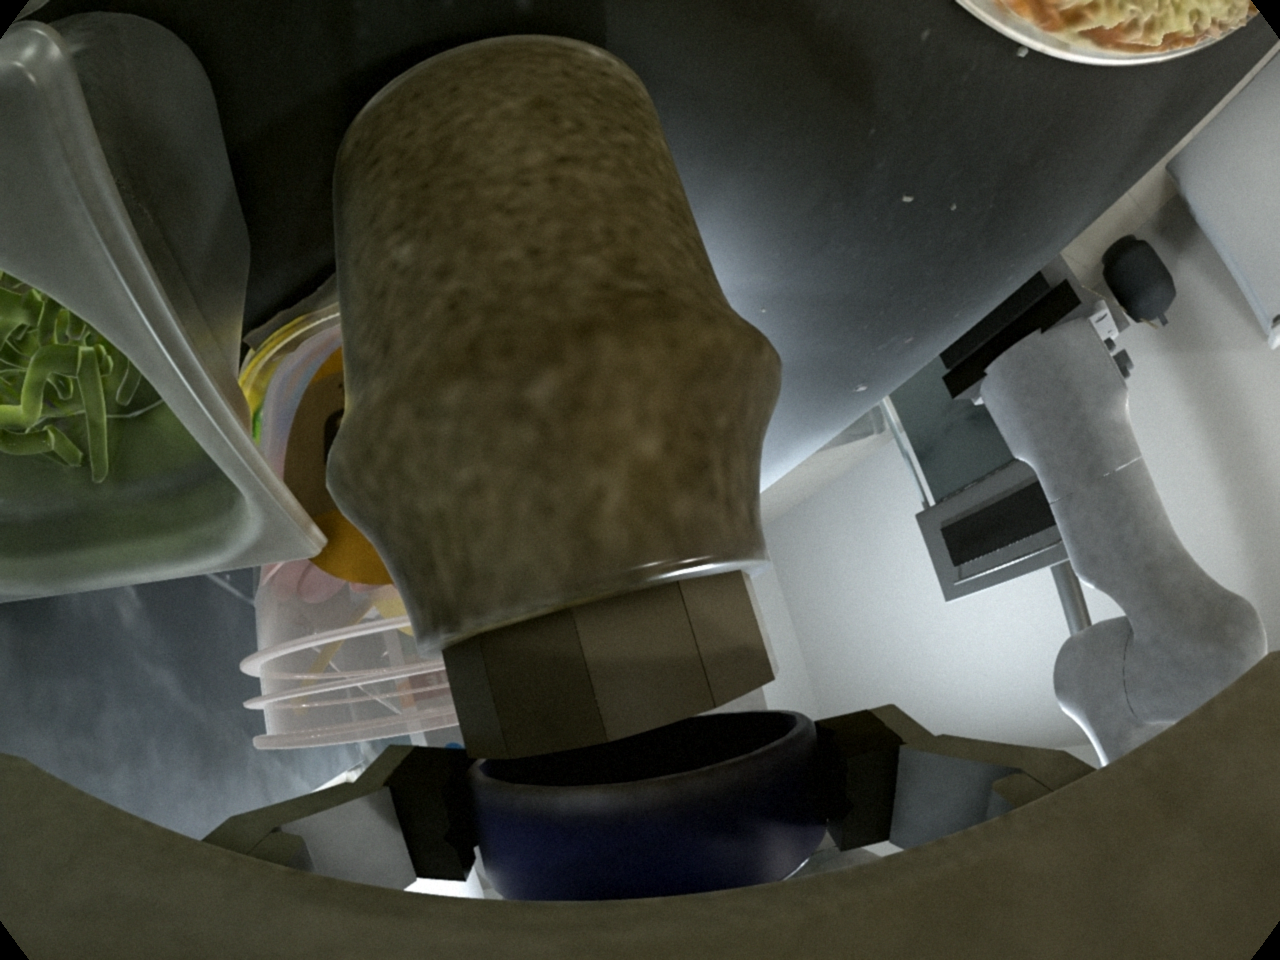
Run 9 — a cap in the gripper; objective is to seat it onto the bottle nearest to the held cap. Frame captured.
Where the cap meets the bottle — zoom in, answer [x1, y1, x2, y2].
[360, 340, 980, 960]
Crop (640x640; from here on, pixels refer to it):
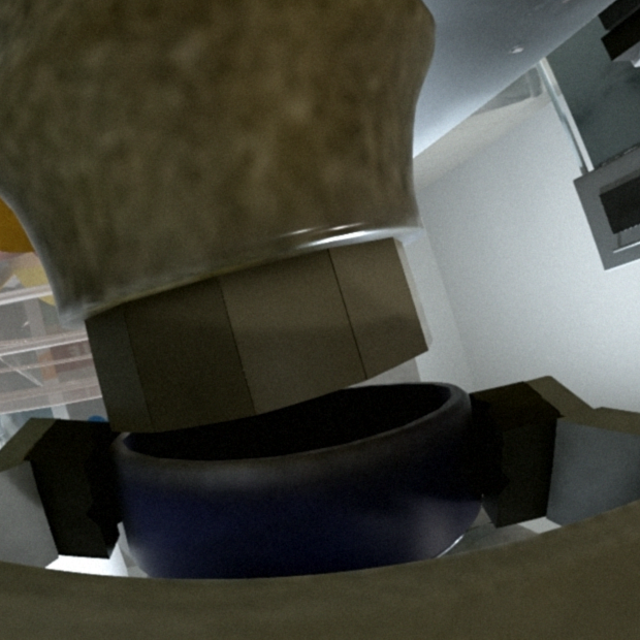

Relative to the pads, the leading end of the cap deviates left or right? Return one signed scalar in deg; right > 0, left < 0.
-4.1

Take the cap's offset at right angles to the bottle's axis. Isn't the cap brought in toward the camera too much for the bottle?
No

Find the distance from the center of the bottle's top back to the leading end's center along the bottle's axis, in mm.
6 mm

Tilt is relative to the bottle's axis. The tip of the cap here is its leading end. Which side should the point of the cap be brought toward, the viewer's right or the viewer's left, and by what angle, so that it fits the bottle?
The viewer's left, 6.9°

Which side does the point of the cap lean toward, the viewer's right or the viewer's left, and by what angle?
The viewer's right, 6.9°

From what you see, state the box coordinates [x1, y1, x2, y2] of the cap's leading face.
[107, 380, 468, 465]

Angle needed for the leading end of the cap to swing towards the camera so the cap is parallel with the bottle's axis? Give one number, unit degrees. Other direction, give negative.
-0.8

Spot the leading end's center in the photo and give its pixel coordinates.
[287, 417]

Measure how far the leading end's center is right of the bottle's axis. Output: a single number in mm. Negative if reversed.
1

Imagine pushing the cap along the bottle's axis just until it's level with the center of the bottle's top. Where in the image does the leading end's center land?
[277, 384]

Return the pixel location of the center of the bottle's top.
[274, 387]

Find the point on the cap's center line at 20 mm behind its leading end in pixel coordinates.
[306, 529]
